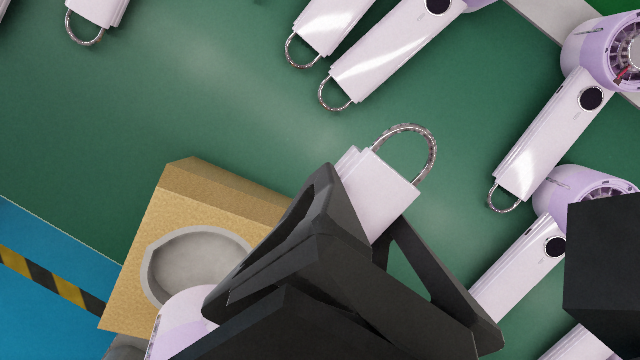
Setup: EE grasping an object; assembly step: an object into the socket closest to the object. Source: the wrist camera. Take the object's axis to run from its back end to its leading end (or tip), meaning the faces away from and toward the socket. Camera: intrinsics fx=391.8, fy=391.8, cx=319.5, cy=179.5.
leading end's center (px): [210, 324]
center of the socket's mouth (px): [201, 275]
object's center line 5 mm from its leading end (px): [210, 331]
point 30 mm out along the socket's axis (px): [198, 306]
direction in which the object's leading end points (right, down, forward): [-0.17, -0.40, 0.90]
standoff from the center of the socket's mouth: 35 mm
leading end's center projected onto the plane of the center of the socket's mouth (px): [213, 288]
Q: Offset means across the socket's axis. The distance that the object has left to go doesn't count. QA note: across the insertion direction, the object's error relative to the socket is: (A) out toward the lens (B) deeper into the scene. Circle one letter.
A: B
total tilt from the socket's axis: 1.7 deg
